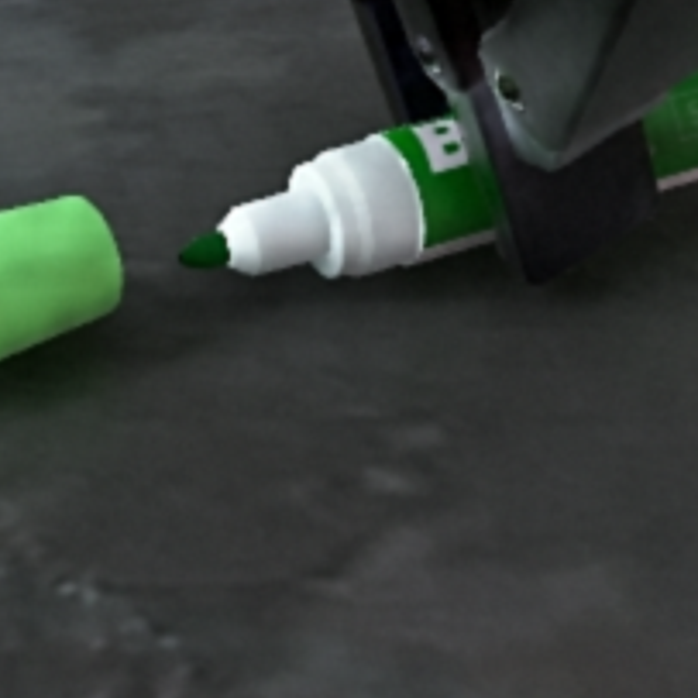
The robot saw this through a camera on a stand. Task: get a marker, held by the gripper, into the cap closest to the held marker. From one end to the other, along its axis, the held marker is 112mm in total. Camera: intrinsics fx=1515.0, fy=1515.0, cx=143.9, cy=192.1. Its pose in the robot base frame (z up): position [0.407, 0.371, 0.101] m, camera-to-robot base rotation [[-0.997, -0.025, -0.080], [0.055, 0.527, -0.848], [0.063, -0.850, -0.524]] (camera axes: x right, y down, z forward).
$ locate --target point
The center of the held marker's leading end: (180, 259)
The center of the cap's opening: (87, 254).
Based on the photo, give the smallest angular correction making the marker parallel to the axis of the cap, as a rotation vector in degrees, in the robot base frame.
[4, -6, 13]
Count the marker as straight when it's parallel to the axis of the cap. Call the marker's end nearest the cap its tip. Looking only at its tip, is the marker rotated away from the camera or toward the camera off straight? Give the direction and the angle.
Away from the camera, 14.1°
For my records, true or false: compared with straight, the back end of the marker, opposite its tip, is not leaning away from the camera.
True
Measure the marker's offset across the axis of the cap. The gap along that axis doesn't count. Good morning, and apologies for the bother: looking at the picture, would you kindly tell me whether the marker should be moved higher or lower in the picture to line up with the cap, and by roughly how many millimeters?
Higher, by 4.3 mm
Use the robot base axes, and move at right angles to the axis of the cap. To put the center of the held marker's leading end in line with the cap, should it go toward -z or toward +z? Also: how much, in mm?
3.1 mm +z
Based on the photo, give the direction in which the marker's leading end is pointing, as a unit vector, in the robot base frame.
[0.94, 0.32, -0.12]
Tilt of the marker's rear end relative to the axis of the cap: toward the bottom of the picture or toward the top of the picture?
Down
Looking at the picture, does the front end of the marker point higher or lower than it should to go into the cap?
higher
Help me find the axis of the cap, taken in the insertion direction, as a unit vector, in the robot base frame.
[0.85, 0.53, 0.00]
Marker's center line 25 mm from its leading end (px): (355, 210)
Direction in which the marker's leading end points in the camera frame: [-0.93, 0.25, -0.28]
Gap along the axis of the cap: 12.3 mm
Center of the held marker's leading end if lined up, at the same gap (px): (168, 227)
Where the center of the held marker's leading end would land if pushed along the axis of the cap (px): (100, 287)
